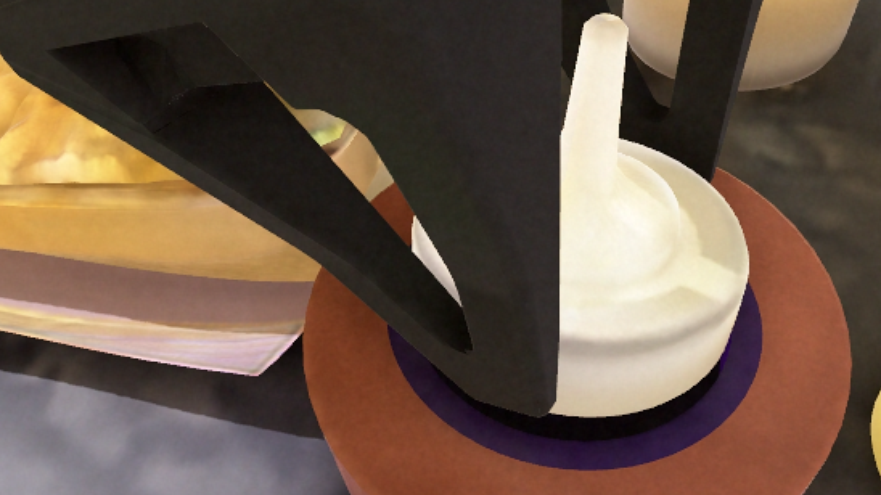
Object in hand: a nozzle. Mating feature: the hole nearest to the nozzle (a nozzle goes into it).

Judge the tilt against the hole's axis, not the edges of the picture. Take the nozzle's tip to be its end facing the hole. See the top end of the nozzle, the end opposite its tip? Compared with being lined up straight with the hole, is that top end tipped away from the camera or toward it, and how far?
Away from the camera, 3 degrees.
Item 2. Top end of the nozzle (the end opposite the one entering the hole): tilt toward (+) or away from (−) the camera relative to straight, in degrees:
-3°
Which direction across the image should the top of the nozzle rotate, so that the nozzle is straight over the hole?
Left
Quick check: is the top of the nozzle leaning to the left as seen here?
No.
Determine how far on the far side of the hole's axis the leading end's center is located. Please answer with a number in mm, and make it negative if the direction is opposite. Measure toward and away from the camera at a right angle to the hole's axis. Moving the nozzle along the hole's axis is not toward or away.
-0.2
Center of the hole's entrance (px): (569, 304)
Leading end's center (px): (569, 290)
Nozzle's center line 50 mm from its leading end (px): (604, 49)
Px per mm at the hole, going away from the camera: 4.3
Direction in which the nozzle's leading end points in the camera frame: [-0.01, 0.68, 0.74]
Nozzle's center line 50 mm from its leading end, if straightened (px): (583, 59)
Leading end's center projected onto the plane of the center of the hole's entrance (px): (568, 304)
